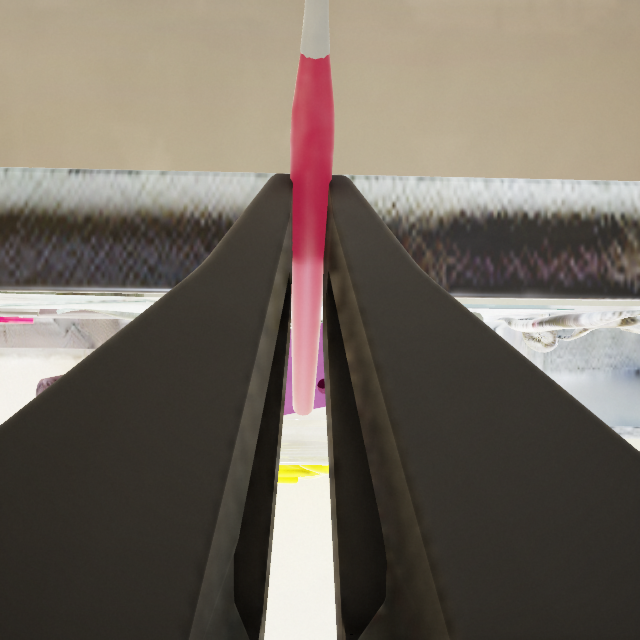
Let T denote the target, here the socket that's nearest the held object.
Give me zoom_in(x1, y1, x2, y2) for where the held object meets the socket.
zoom_in(220, 300, 380, 460)
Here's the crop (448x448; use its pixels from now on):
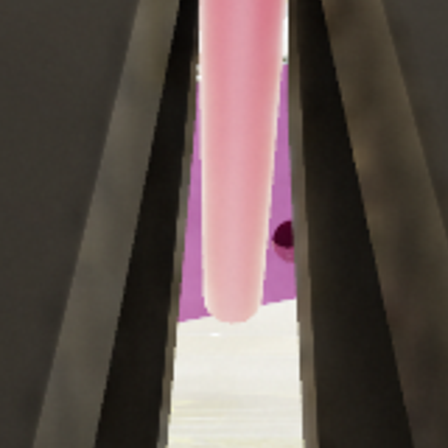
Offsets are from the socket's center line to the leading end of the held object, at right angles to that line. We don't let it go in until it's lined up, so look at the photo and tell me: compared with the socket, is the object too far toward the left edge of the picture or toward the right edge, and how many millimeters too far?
Toward the left edge, 9.7 mm
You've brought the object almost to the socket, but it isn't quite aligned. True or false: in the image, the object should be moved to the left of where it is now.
False
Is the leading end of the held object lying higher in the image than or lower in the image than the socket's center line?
Higher
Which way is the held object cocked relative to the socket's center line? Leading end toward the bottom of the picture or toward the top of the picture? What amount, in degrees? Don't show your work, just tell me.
33 degrees down
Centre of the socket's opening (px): (294, 241)
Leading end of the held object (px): (232, 300)
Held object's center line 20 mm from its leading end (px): (236, 199)
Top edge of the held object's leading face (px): (232, 274)
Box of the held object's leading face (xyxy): [204, 274, 261, 327]
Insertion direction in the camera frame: [-0.04, 0.02, 1.00]
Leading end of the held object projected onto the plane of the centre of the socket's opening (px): (227, 224)
